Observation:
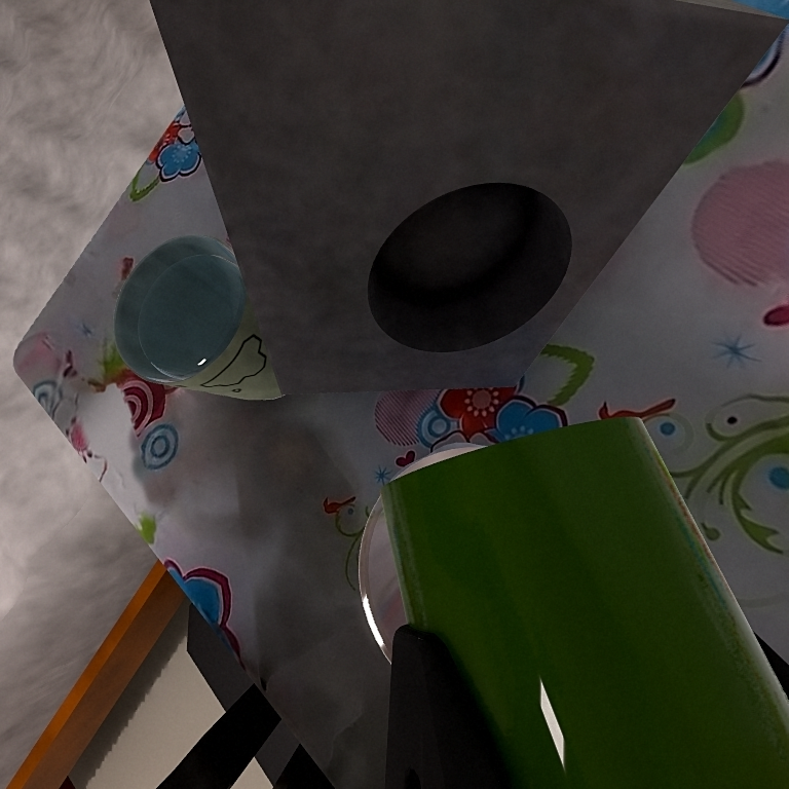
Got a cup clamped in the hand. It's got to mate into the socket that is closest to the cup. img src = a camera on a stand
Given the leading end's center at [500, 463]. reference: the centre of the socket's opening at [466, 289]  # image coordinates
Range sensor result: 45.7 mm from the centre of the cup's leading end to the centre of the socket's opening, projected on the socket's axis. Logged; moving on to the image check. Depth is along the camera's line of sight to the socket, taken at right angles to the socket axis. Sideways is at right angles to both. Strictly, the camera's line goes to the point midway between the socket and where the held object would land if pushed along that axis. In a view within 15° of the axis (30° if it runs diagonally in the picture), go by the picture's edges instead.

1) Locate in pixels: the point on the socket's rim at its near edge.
[440, 195]

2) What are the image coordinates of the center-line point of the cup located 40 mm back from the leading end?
[581, 699]

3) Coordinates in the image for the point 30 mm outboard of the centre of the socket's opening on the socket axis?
[497, 382]

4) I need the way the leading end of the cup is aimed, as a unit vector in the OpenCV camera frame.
[-0.22, -0.90, 0.37]

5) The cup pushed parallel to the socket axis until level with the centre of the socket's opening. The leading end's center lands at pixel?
[455, 309]

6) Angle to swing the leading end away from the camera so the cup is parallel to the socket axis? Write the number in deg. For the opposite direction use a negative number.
+11

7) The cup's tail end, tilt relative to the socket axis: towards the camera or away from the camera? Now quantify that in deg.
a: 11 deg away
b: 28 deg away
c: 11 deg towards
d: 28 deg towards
a

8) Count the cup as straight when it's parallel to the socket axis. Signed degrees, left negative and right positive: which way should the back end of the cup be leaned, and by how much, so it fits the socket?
-3°

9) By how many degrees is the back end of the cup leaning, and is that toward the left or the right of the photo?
3°, toward the right.

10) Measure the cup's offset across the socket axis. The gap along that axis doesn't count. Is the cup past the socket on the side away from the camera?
Yes
